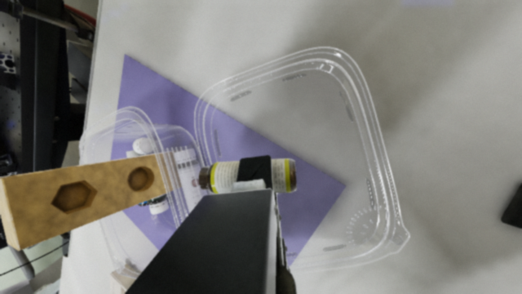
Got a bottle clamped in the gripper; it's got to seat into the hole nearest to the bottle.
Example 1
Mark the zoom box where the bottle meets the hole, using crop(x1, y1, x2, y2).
crop(20, 4, 310, 294)
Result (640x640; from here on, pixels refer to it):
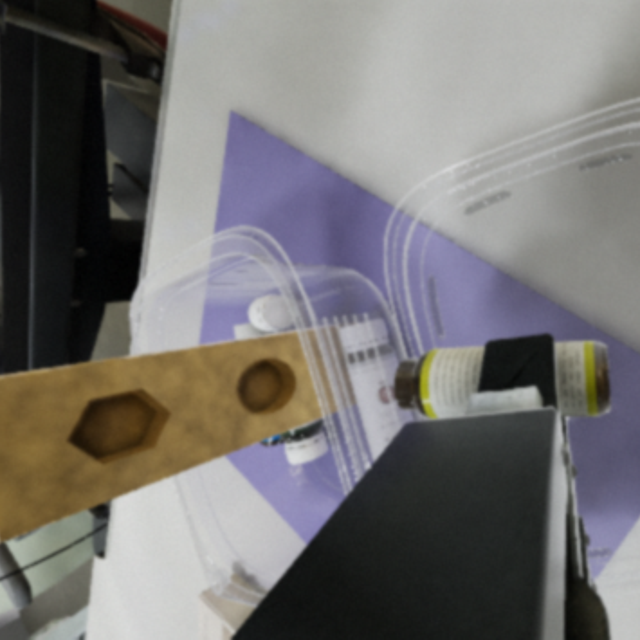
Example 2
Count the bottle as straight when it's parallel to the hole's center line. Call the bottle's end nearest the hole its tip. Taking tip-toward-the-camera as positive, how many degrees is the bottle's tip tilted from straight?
15 degrees
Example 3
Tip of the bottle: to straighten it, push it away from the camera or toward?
Away
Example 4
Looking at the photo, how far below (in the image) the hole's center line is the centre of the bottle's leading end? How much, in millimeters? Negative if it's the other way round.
0
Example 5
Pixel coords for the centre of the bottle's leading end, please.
[408, 384]
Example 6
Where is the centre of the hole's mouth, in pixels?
[268, 385]
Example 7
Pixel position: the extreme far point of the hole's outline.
[295, 385]
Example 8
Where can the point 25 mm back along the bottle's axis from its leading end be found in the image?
[475, 382]
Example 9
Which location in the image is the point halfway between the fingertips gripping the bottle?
[528, 378]
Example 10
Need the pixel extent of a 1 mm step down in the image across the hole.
2.3
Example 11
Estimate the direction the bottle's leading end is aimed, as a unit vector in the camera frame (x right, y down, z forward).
[-0.98, 0.07, 0.18]
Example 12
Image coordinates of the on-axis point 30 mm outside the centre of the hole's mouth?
[310, 385]
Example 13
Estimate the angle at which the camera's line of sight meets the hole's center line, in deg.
29
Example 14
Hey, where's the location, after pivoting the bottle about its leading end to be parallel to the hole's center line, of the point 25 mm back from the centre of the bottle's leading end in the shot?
[465, 384]
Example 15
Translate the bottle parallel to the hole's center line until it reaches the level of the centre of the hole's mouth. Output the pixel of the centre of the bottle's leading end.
[268, 384]
